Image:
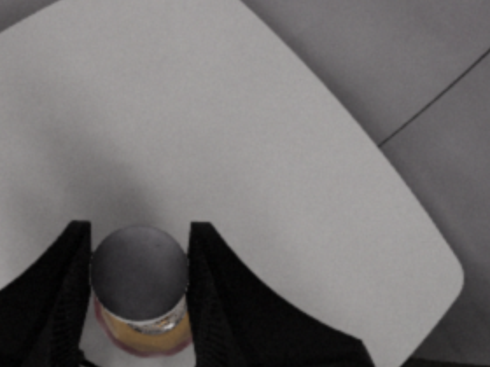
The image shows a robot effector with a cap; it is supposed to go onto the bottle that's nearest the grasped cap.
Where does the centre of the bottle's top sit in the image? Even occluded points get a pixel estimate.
(153, 298)

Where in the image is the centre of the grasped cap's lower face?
(140, 279)

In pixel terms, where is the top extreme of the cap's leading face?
(140, 235)

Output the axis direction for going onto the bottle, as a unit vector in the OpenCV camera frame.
[0.00, 0.36, 0.93]

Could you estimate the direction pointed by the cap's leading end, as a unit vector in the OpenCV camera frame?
[0.00, 0.48, 0.88]

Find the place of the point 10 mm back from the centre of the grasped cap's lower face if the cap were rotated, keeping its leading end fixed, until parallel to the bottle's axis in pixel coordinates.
(139, 277)

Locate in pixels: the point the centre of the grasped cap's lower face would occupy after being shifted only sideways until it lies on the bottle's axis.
(153, 297)

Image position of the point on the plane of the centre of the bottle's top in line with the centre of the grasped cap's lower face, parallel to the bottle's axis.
(142, 283)

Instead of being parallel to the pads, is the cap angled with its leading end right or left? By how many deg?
2 degrees right

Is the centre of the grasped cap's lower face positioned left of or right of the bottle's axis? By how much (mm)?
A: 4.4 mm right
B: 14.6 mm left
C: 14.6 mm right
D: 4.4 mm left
D

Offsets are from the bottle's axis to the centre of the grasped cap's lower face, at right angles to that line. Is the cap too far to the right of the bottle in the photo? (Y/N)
N

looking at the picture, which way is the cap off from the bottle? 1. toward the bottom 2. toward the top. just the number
2

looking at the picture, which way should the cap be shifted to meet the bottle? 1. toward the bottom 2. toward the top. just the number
1

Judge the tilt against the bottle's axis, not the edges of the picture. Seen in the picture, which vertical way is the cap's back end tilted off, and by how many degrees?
Up, 8°

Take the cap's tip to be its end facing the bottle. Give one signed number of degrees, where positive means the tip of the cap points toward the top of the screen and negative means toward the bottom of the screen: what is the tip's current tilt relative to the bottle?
-8
